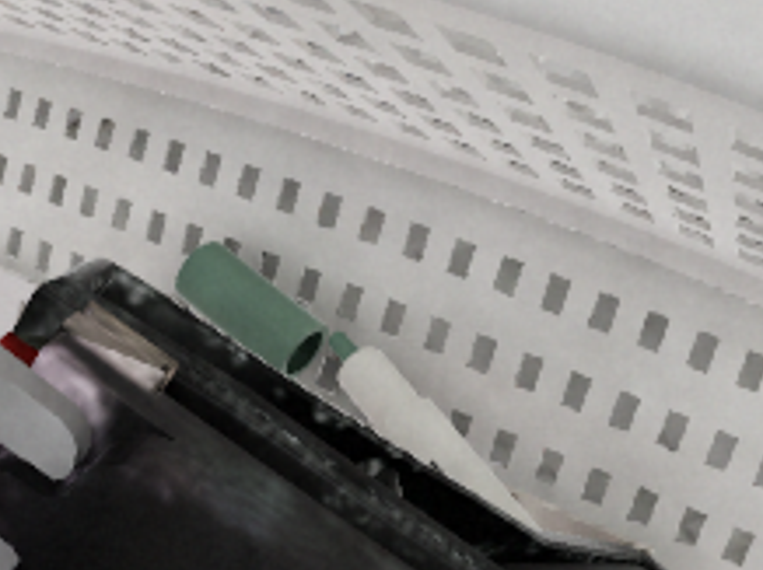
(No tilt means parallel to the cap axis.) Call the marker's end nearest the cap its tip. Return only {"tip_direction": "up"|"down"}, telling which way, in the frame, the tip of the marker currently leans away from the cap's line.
{"tip_direction": "up"}
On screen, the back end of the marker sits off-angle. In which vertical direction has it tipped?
Down
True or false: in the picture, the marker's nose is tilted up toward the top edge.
True
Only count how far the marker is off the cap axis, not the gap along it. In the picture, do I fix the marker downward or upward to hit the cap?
Fix it downward in the picture.
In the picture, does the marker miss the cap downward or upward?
It misses upward in the picture.
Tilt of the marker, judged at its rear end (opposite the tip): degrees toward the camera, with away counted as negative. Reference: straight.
11°
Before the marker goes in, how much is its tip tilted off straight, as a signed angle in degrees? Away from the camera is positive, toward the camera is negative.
+11°
